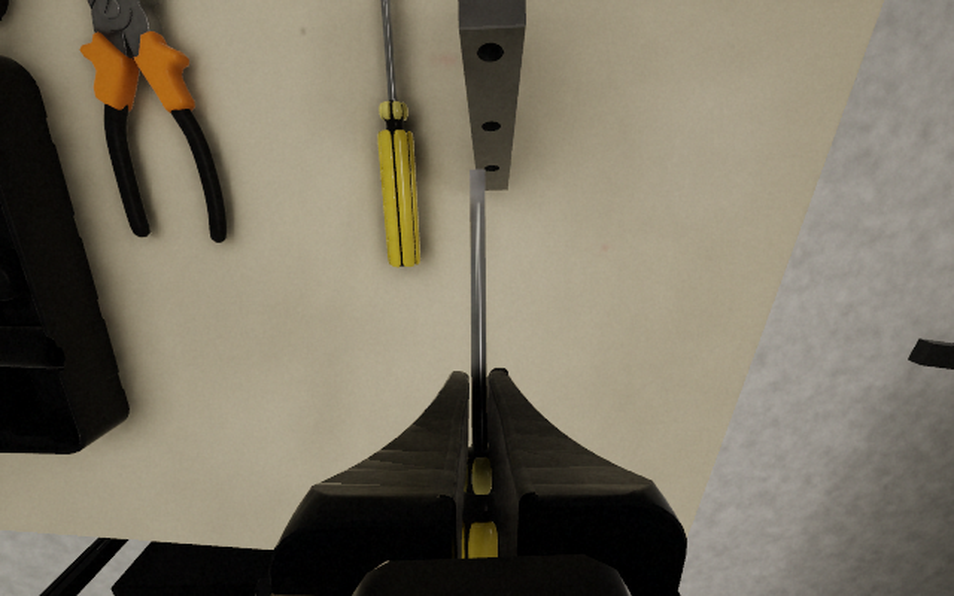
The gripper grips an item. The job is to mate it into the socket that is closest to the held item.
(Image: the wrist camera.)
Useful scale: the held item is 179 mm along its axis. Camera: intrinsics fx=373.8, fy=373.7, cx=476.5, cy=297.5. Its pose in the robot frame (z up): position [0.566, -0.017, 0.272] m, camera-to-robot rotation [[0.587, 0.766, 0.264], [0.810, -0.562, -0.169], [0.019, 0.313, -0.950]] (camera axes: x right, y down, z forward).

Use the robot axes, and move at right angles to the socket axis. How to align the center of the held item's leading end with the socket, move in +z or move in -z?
-z
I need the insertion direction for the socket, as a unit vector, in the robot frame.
[-0.76, 0.54, -0.37]
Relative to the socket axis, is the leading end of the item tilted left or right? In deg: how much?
0°
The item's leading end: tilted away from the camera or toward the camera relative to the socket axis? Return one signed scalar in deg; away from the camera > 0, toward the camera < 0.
-1
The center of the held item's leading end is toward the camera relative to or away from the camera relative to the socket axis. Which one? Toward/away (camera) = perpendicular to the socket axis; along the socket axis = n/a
Toward
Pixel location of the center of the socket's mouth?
(491, 126)
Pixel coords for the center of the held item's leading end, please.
(477, 169)
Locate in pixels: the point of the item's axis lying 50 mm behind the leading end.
(478, 322)
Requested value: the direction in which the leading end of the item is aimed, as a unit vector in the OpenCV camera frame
[-0.01, -1.00, 0.04]
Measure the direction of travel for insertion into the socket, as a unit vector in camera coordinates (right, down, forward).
[-0.01, -1.00, 0.06]
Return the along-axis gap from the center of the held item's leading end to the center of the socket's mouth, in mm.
17 mm
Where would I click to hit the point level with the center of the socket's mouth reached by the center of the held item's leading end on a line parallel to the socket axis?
(476, 118)
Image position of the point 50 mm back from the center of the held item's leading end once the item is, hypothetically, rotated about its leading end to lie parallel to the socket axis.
(479, 322)
